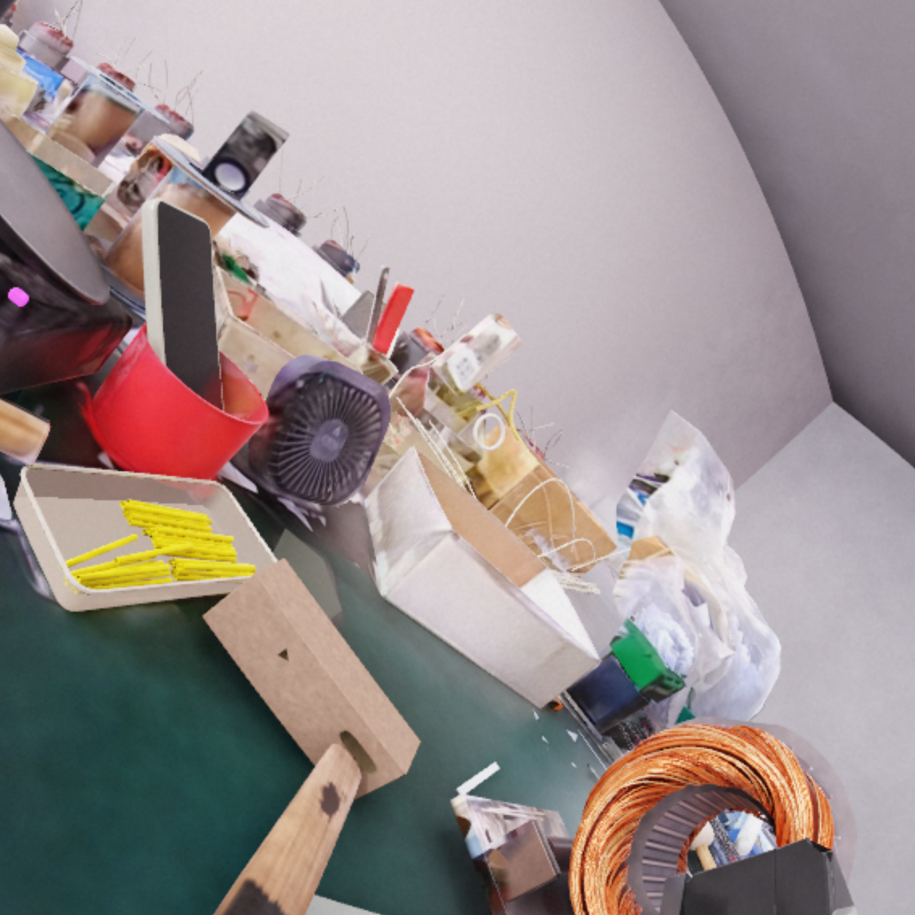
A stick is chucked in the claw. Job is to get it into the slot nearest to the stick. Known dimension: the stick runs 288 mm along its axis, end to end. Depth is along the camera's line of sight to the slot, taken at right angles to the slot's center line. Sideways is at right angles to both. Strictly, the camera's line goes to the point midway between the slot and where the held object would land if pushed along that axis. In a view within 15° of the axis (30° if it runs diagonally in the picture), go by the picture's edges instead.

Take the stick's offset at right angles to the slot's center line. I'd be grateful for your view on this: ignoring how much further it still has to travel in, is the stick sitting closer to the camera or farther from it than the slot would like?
farther
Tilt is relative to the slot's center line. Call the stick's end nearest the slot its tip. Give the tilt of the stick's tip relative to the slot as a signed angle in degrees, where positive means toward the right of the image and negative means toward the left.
-2.1°
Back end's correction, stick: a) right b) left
b
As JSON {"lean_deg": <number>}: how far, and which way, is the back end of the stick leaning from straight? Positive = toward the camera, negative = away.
{"lean_deg": 2.6}
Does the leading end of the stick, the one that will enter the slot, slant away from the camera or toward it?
away
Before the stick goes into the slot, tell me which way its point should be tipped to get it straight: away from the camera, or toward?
Toward
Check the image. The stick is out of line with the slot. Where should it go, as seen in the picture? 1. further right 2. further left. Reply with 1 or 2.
1
